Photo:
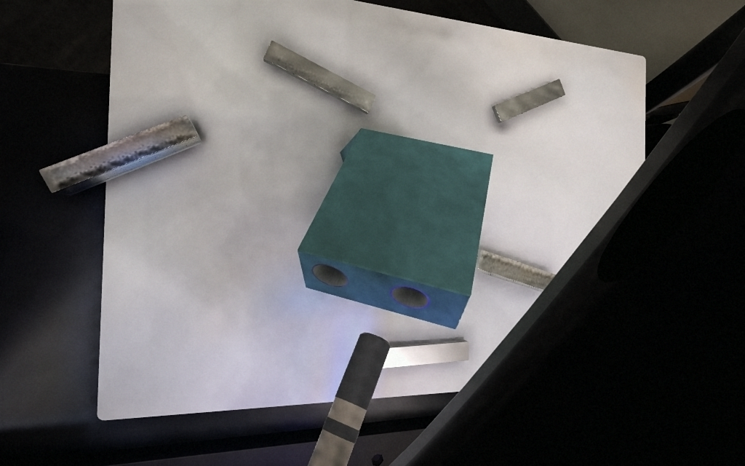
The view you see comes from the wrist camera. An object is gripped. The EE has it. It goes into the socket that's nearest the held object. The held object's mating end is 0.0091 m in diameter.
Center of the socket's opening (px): x=409, y=297
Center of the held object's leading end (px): x=375, y=338
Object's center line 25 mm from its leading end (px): x=340, y=431
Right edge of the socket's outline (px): x=427, y=303
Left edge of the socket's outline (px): x=391, y=292
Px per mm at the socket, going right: 3.4
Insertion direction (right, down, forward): [0.29, -0.74, 0.60]
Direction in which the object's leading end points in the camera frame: [0.37, -0.82, 0.43]
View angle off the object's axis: 78°
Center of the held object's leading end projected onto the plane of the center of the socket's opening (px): x=389, y=294
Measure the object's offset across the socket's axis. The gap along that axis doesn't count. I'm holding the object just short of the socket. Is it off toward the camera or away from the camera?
It's off away from the camera.
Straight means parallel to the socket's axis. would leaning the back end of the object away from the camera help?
no
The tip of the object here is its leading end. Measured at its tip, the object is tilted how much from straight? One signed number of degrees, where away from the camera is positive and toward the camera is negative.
-11°
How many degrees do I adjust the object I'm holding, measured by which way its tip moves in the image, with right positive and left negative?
-4°
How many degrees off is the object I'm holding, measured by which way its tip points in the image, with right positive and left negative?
4°
